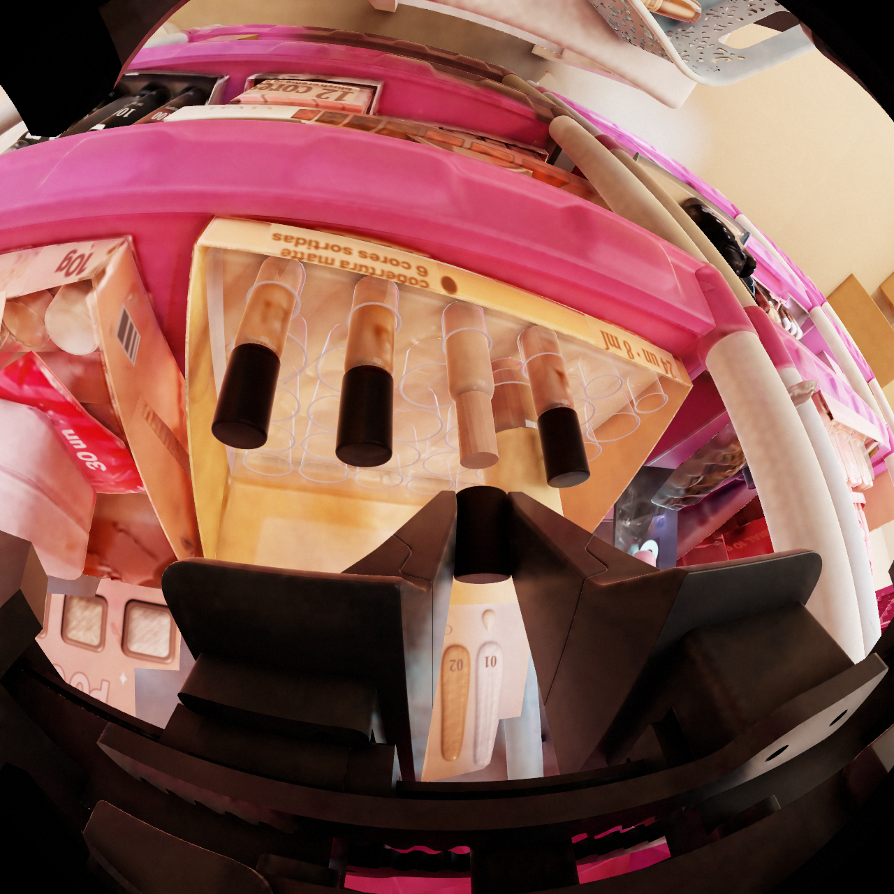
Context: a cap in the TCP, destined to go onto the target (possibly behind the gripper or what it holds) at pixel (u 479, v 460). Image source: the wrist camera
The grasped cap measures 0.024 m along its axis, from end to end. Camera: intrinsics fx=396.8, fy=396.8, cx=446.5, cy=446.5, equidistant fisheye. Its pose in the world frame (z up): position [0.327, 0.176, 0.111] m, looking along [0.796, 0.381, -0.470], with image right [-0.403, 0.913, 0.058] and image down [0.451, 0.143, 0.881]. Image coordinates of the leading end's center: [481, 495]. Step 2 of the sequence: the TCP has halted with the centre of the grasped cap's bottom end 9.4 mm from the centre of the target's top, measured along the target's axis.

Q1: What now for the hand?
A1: Tilt the cap's tail end 4° right and 3° away from the camera, pivoting on its leading end. Move the cap 3 mm toward the camera. Then slide it straight on.
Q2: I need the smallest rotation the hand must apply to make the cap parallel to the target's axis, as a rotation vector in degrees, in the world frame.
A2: [-5, 1, 0]
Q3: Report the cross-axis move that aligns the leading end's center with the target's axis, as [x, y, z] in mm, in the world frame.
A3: [-2.8, -1.1, 0.0]
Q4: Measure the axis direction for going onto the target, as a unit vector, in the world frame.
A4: [0.00, 0.00, -1.00]
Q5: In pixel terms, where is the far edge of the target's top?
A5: [480, 469]
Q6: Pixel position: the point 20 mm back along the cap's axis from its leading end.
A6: [482, 565]
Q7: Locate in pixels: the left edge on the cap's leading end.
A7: [454, 496]
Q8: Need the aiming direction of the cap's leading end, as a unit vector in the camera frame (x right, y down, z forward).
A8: [0.01, -0.86, 0.51]
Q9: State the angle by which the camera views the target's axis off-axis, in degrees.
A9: 64°
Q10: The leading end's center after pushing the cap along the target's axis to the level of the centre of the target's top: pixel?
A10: [478, 465]
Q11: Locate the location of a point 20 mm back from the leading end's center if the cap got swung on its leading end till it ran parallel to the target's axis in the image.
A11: [487, 566]
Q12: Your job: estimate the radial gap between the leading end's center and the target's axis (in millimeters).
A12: 3 mm
